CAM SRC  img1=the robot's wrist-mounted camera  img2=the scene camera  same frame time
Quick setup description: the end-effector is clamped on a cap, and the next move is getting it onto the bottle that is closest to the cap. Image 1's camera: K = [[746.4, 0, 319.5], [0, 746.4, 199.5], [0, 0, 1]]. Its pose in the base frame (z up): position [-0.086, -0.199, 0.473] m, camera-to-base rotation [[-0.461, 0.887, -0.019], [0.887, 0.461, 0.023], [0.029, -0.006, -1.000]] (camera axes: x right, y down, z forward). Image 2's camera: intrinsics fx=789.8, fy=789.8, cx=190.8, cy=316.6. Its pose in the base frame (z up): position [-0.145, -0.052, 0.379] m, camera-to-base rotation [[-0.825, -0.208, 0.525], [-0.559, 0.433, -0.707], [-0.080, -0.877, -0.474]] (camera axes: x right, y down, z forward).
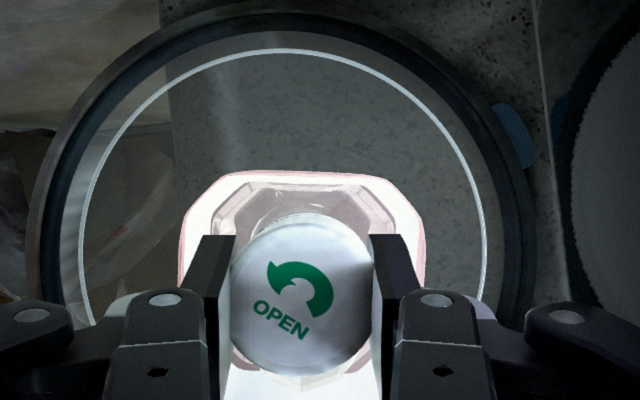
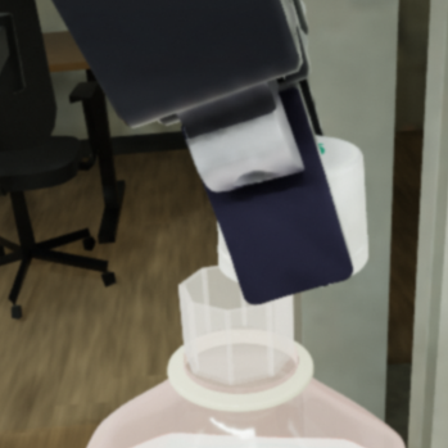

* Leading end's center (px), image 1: (304, 284)
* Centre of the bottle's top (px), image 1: (304, 337)
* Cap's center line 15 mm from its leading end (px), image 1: (304, 295)
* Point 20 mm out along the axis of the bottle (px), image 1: (304, 355)
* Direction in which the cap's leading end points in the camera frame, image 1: [-0.02, -0.03, 1.00]
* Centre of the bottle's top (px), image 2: (234, 285)
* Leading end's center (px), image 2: (292, 260)
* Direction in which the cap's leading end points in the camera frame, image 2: [0.11, 0.88, 0.46]
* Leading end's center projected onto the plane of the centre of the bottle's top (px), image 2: (292, 284)
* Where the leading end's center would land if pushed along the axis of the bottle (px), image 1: (304, 282)
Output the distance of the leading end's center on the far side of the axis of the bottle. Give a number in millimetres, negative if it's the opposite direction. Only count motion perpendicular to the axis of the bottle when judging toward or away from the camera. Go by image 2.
-0.8
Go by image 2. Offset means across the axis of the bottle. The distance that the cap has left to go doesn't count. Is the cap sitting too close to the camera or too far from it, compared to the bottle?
Too close
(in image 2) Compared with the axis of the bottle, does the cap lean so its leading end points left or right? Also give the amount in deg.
Right, 1.8 deg
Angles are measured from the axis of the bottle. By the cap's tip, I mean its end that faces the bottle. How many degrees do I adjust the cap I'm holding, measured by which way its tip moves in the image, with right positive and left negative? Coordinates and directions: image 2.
-1.8°
